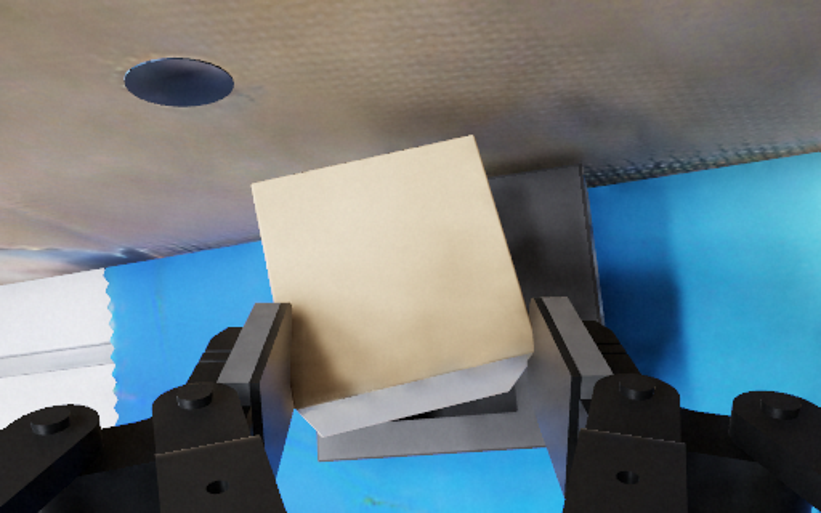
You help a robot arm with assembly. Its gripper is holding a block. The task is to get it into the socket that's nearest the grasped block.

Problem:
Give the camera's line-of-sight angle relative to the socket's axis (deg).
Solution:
15
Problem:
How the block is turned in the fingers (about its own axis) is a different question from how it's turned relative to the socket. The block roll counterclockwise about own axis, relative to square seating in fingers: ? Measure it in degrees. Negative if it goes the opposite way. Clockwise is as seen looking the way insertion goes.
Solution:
13
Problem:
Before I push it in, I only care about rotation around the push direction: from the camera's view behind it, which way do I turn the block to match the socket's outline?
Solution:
Clockwise
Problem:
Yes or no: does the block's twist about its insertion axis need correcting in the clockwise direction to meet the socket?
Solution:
Yes
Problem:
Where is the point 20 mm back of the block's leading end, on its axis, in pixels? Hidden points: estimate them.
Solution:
[392, 302]
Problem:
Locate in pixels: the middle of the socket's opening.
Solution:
[427, 334]
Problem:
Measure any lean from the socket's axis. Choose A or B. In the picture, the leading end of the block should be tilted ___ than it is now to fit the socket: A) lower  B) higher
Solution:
B
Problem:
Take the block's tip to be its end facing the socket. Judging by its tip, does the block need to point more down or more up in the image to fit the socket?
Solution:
up
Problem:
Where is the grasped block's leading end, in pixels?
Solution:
[394, 322]
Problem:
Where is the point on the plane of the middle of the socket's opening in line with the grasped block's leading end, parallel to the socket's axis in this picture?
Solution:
[427, 334]
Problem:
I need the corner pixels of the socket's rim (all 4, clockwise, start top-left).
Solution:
[344, 263], [500, 242], [517, 411], [354, 424]
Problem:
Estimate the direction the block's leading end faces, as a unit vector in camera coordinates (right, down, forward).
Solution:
[0.00, 0.33, 0.95]
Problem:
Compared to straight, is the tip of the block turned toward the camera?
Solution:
No
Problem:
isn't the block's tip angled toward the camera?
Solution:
no
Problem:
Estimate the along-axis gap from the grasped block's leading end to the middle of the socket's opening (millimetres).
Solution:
34.6
